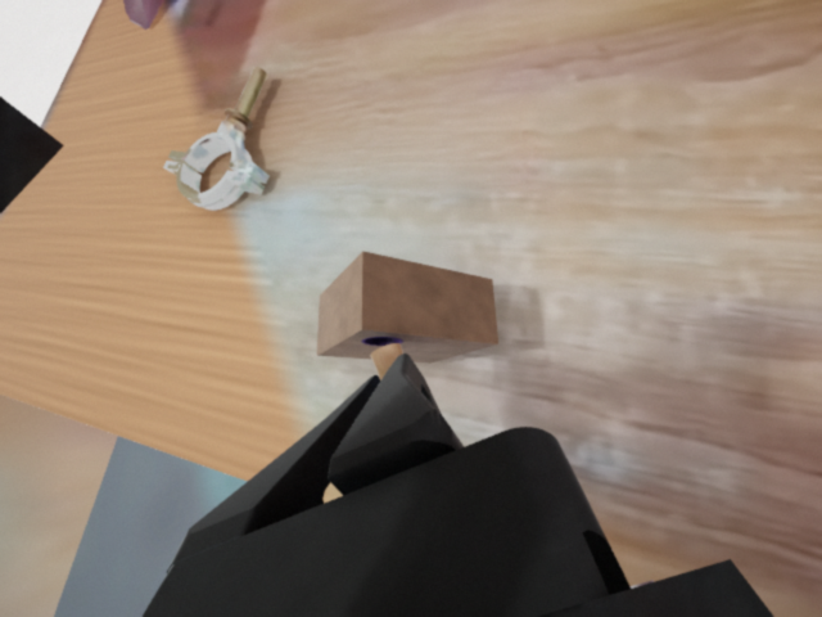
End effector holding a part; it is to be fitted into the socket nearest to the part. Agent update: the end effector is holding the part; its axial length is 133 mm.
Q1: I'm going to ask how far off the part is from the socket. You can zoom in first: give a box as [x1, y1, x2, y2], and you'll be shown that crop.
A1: [330, 270, 460, 400]
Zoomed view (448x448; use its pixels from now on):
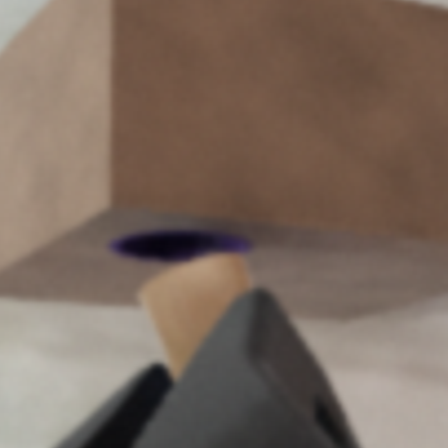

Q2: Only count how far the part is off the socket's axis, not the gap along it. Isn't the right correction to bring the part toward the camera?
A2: No

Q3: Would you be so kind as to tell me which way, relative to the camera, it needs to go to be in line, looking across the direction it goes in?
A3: Away from the camera

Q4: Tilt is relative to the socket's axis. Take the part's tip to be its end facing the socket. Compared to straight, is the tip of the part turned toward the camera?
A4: No

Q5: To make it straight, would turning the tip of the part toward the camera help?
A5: Yes
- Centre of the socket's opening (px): (181, 246)
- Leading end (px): (191, 275)
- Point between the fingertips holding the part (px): (231, 372)
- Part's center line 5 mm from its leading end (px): (207, 318)
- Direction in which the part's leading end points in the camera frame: [-0.36, -0.88, 0.32]
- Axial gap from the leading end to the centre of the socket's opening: 4.9 mm
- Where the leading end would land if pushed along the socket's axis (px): (191, 231)
